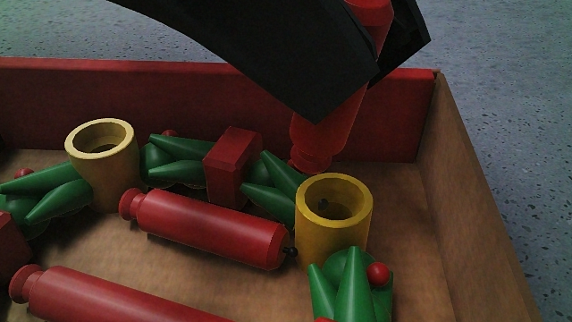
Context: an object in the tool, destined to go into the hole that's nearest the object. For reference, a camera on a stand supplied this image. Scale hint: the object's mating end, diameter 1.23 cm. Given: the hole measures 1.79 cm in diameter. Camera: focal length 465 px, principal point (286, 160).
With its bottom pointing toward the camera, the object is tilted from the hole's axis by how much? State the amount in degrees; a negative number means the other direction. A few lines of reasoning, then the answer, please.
If it were straight, the object would be seen about 50° from end-on
It's seen about 44° from end-on
Its back end leans 50 - 44 = 6° toward the camera, so its bottom points away from the camera
Final answer: -6
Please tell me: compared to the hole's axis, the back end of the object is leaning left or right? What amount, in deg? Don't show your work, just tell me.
right, 11°
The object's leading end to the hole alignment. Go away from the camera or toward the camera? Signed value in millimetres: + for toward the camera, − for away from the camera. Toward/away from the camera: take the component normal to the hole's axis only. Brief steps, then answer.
Bottom at (309, 160), hole at (334, 197)
Gap along the axis ≈ 13.7 mm
Pushed straight in, it lands at (308, 193)
Its miss has a component of 2.3 px away from the camera
Scale that way ≈ 2.26 px/mm
Offset = 2.3 / 2.26 = 1.0 mm
Final answer: +1.0
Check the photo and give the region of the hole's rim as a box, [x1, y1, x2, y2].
[304, 177, 364, 220]
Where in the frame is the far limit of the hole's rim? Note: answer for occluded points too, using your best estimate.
(335, 177)
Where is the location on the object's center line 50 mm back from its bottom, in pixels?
(358, 5)
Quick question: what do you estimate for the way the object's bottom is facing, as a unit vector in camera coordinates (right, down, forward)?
[-0.17, 0.67, 0.73]
